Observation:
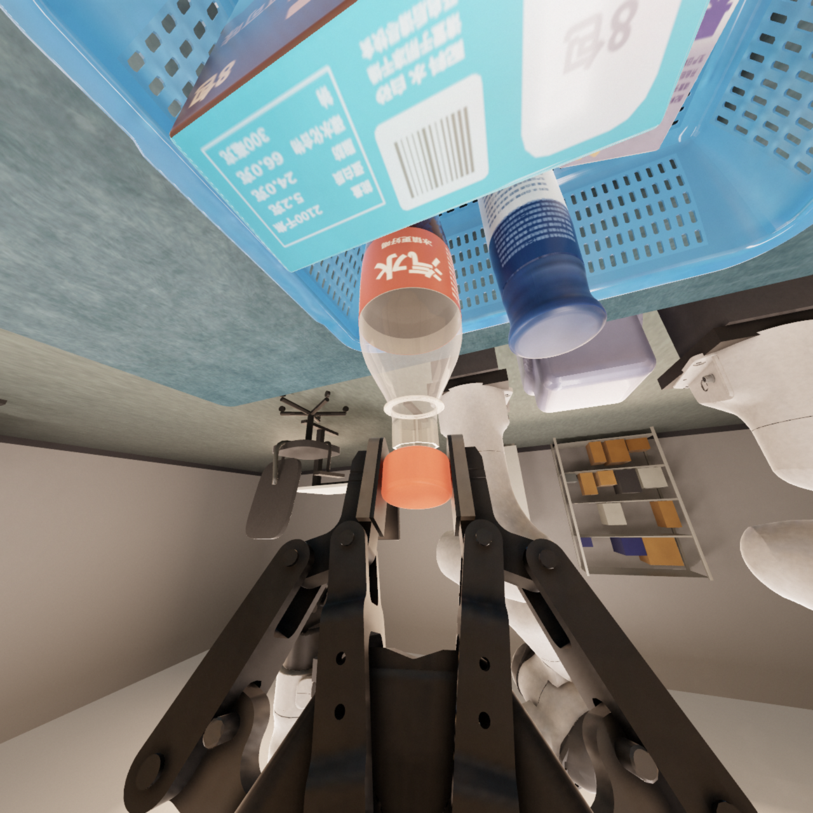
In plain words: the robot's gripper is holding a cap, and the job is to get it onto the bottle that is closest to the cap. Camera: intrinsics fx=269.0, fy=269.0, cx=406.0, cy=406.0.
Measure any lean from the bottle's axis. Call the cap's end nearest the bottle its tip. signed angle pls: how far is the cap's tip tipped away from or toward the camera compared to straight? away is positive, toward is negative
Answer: +19°
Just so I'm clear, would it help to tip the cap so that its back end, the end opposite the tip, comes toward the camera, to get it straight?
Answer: No
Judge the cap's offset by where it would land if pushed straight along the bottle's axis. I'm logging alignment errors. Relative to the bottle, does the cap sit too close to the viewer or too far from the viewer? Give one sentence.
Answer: It sits too close to the viewer.
